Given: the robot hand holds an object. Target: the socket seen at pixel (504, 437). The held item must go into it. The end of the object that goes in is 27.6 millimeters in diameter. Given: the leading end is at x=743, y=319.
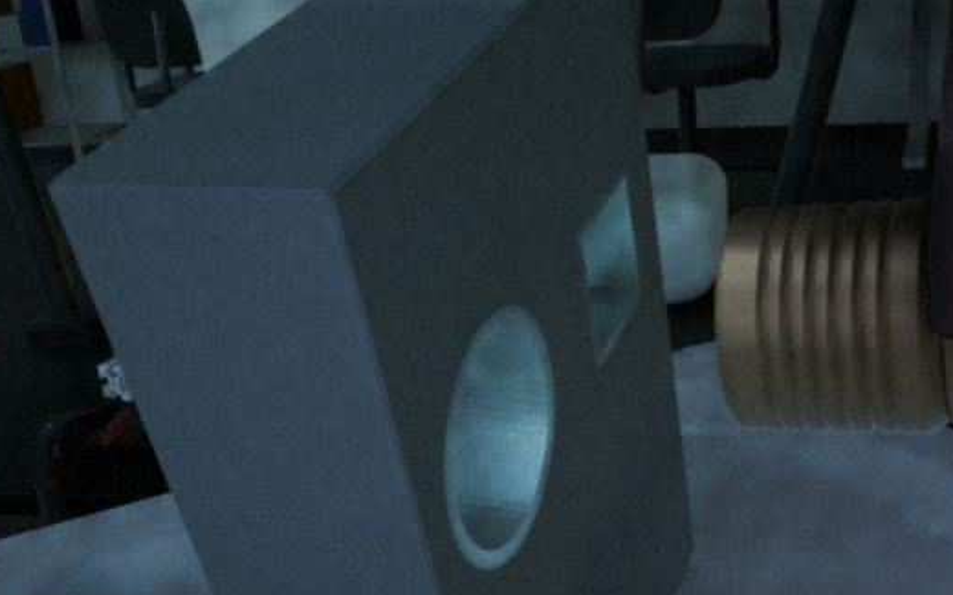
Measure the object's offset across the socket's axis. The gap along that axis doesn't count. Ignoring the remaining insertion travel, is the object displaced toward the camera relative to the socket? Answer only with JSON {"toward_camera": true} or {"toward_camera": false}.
{"toward_camera": true}
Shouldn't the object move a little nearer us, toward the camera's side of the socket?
No
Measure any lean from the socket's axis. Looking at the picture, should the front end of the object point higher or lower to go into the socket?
higher
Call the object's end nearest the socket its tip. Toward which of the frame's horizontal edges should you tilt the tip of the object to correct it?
Toward the top edge
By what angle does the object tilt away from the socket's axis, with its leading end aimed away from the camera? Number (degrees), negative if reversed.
+1
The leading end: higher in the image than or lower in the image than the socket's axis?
higher
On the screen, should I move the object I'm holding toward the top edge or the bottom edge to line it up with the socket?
bottom
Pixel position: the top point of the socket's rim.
x=514, y=324
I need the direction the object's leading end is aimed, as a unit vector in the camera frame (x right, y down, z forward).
[-0.89, 0.01, 0.46]
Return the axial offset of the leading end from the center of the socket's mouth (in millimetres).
32.5 mm
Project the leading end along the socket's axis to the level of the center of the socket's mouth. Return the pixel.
x=505, y=305
